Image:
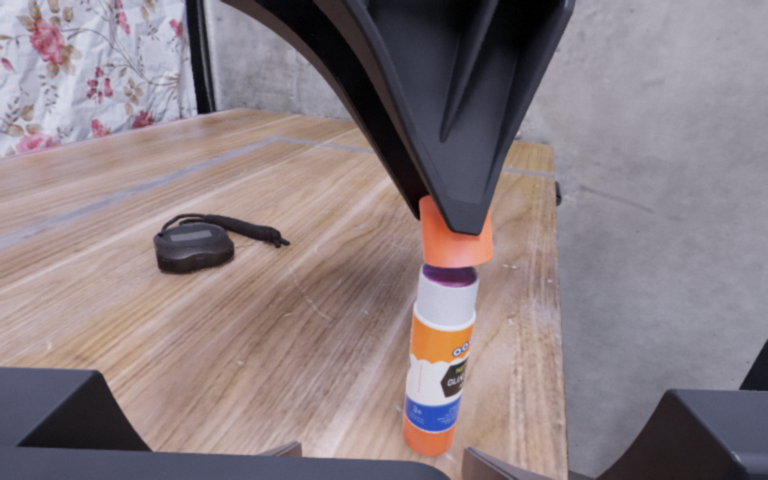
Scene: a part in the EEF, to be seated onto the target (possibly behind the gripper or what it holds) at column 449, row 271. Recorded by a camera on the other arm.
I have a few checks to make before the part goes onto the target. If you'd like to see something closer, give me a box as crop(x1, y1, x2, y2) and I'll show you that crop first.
crop(410, 200, 530, 320)
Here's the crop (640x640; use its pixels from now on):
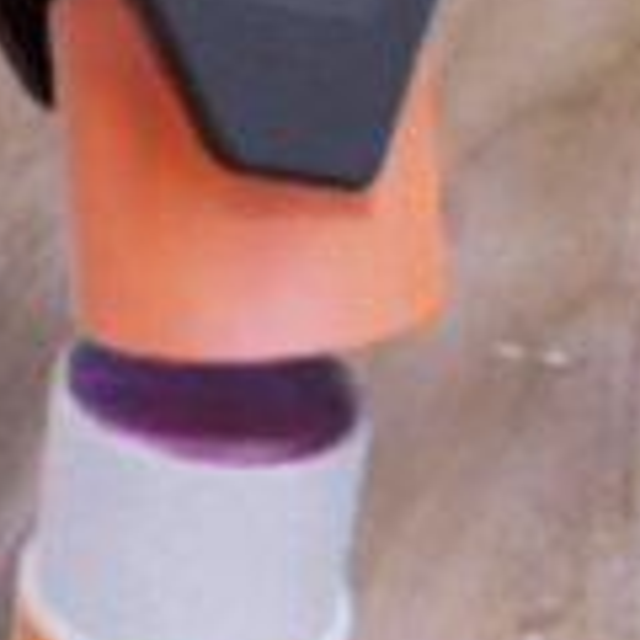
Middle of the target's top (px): (211, 383)
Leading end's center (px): (256, 305)

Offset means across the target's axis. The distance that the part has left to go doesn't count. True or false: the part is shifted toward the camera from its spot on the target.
True

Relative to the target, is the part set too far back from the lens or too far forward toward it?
Too far forward toward the lens, 3 mm.
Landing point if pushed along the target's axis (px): (241, 409)
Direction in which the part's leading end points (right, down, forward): [0.11, 0.97, 0.23]
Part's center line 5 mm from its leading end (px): (251, 240)

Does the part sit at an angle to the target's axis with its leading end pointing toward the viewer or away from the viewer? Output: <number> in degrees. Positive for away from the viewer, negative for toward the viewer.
-11

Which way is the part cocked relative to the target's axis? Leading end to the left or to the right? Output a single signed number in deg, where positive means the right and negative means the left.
12

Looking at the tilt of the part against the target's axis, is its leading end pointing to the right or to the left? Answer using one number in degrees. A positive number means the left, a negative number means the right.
-12
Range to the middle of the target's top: 17.6 cm
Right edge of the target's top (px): (374, 408)
